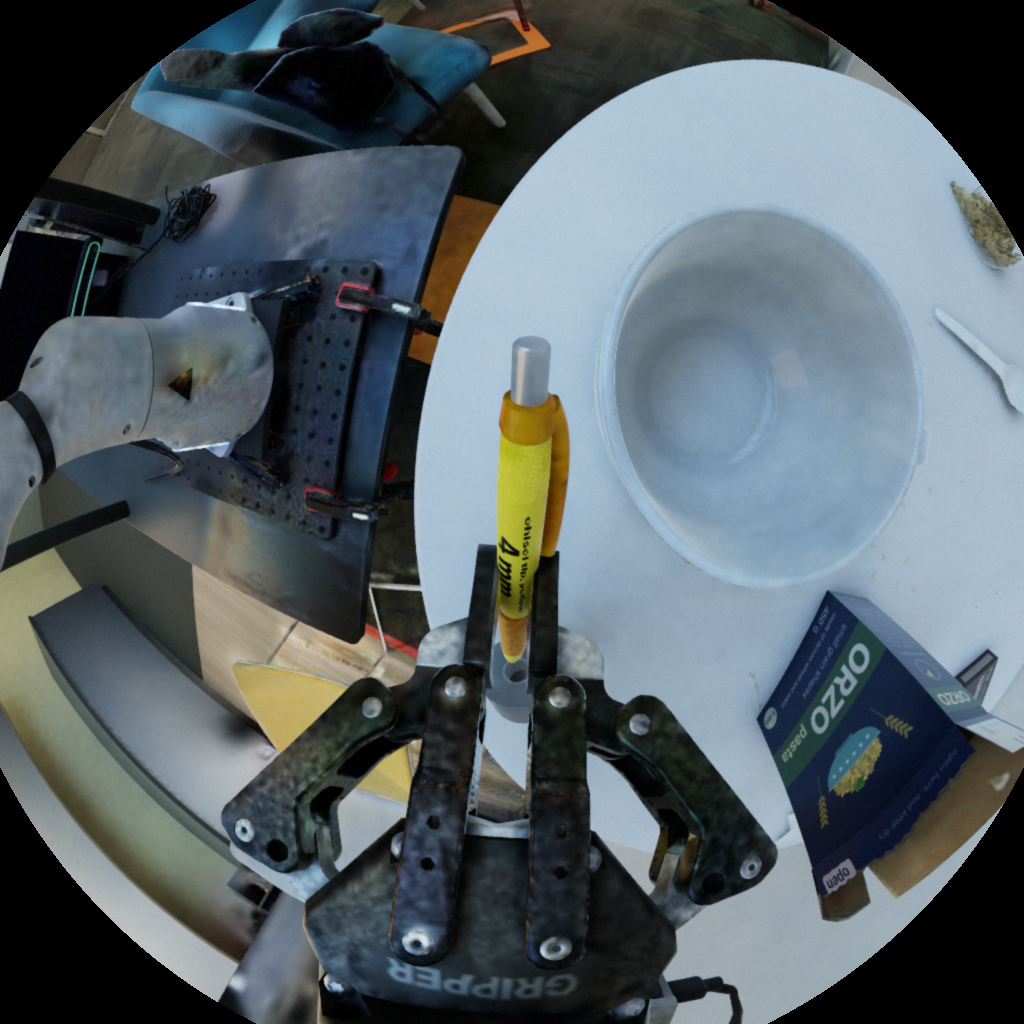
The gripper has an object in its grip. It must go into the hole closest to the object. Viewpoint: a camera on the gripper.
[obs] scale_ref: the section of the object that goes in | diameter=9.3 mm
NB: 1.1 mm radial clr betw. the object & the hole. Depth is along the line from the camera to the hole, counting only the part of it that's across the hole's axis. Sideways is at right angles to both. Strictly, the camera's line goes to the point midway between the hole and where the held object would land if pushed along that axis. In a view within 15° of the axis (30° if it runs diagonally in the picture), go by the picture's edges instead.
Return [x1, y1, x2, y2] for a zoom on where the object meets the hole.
[440, 610, 540, 710]
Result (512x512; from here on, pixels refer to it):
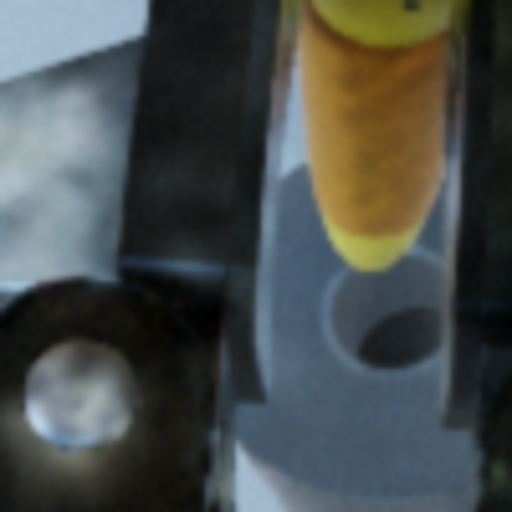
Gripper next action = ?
Swing the object's back end 9 degrees to the left and 8 degrees further from the camera, pivoting on its leading end. Move the object 1.7 mm nearer to the camera. Then push it straight in.
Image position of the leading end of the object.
(371, 246)
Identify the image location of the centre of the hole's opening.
(394, 310)
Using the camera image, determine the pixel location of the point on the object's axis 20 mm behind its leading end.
(376, 156)
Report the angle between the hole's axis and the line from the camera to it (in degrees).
25
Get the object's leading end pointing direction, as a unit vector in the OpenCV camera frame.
[-0.02, 0.67, 0.74]
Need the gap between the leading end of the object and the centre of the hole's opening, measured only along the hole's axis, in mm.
10.4
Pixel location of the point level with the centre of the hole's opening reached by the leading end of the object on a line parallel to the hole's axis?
(391, 293)
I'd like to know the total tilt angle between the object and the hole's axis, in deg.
12
